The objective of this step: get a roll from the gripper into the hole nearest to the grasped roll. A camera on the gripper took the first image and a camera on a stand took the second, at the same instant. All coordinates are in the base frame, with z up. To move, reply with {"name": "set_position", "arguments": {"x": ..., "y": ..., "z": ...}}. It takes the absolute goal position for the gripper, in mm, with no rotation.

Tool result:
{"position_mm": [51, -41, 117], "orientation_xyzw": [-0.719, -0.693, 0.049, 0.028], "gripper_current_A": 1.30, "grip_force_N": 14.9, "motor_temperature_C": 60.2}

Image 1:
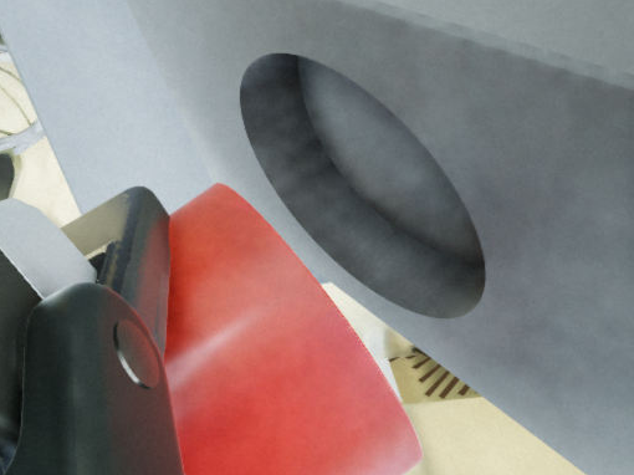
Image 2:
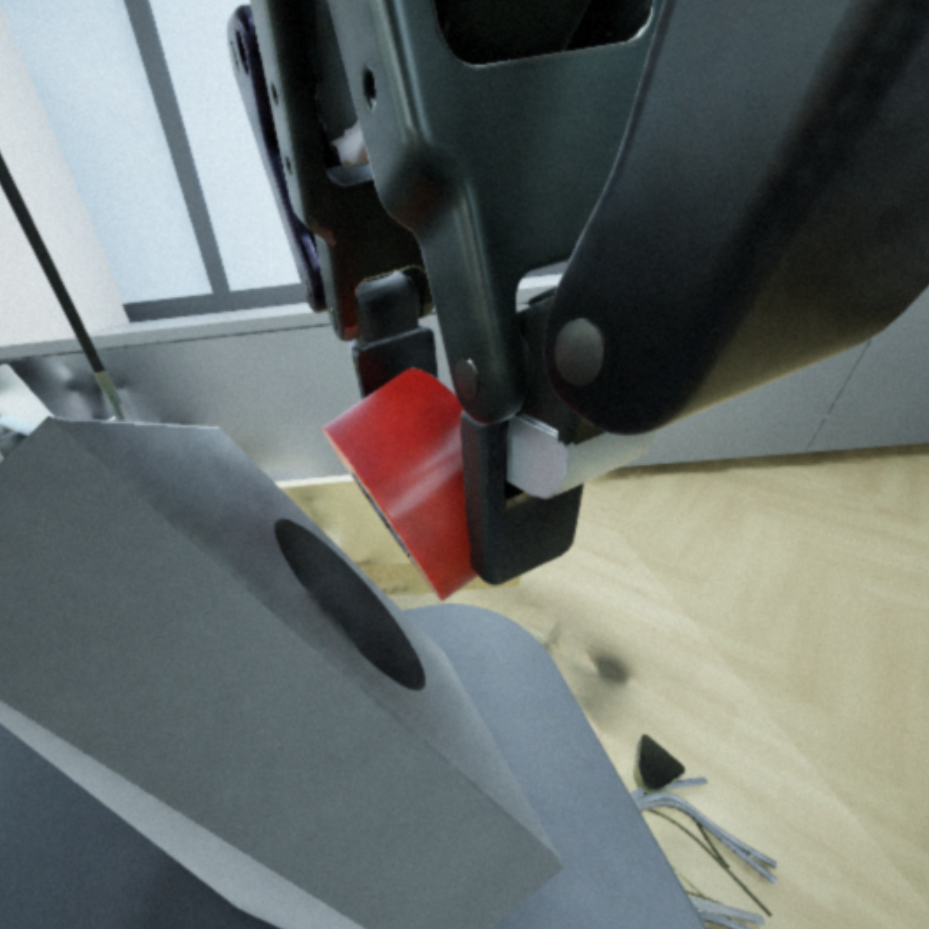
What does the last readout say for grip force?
14.9 N
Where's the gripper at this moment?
[51, -41, 117]
